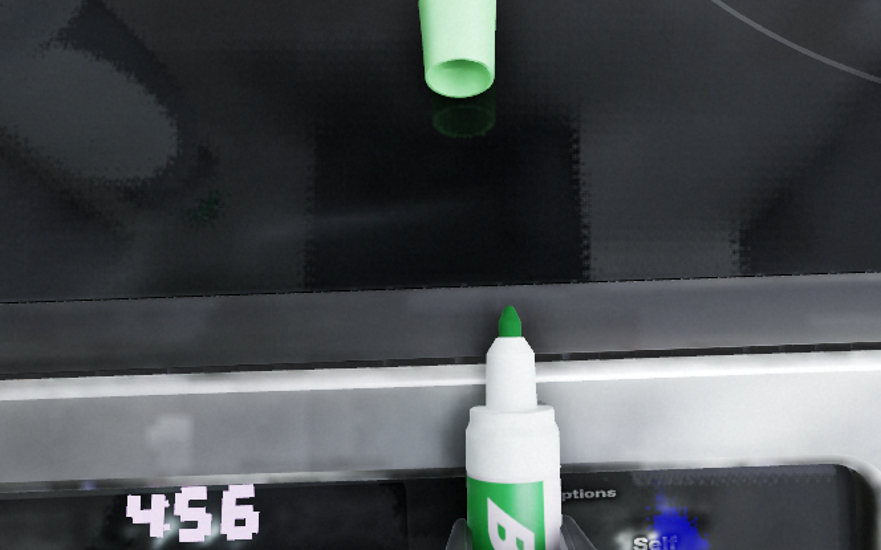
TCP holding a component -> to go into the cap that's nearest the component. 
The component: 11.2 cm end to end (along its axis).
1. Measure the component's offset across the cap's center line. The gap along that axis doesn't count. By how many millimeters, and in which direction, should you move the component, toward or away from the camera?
1.6 mm toward the camera

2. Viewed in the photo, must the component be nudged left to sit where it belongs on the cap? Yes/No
Yes

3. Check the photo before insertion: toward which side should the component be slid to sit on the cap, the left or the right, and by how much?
The left, 8.1 mm

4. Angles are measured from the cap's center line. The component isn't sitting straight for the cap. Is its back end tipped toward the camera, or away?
Away

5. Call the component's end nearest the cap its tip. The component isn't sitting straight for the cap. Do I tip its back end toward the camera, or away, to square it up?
Toward

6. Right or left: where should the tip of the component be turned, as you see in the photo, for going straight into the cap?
left

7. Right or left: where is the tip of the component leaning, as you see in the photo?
right

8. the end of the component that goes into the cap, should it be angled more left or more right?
left
